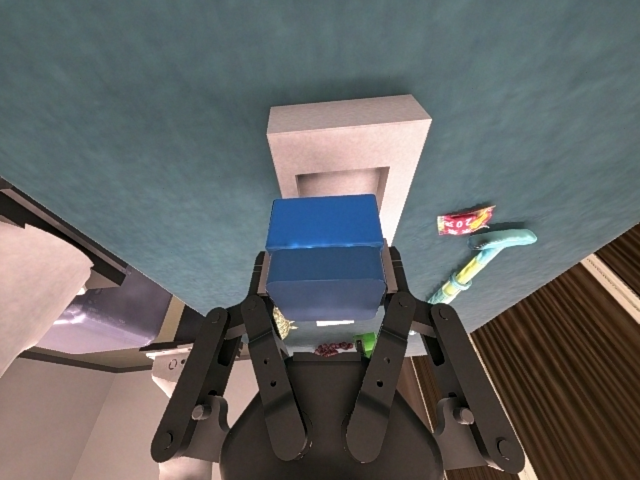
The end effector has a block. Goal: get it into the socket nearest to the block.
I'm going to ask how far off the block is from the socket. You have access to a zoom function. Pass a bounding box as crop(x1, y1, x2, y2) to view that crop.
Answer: crop(160, 70, 440, 350)
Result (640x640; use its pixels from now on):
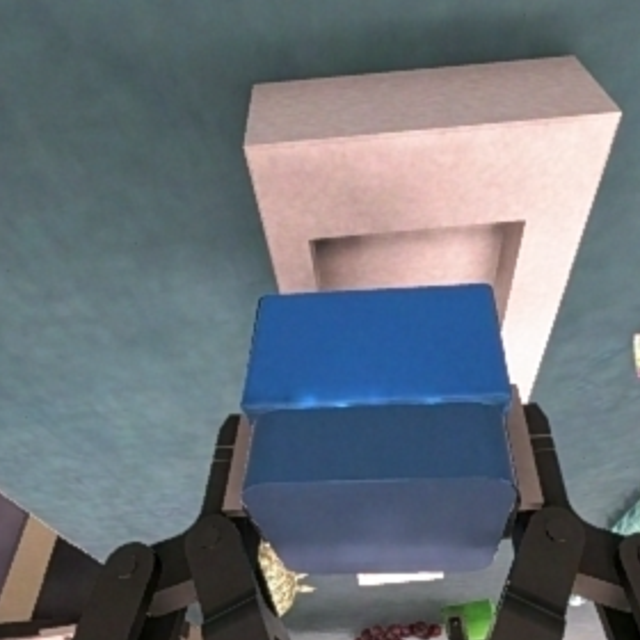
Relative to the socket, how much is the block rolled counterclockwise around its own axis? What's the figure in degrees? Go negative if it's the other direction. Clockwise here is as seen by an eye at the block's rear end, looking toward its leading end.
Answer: 1.5
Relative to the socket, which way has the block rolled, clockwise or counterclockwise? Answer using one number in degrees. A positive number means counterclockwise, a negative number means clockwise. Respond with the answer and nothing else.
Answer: 1.5
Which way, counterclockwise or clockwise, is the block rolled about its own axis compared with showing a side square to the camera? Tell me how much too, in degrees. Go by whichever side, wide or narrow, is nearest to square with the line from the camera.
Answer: Counterclockwise, 2.9 degrees
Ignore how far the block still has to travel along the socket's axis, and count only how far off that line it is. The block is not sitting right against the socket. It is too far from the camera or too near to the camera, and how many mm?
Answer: Too near to the camera, by 8 mm.
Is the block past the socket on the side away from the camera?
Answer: No
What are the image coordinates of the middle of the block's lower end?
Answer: [380, 363]
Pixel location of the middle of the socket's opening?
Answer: [414, 310]
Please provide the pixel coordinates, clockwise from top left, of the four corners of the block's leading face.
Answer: [259, 295], [491, 282], [471, 415], [300, 421]
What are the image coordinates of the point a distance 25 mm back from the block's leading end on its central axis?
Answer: [381, 429]
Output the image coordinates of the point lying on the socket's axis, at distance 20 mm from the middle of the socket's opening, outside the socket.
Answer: [422, 350]
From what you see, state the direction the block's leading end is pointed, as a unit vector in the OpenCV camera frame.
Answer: [0.01, -0.80, 0.61]
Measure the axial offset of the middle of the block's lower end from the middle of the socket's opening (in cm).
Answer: 3.0 cm
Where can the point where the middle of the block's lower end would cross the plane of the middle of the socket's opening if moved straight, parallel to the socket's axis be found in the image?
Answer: [372, 300]
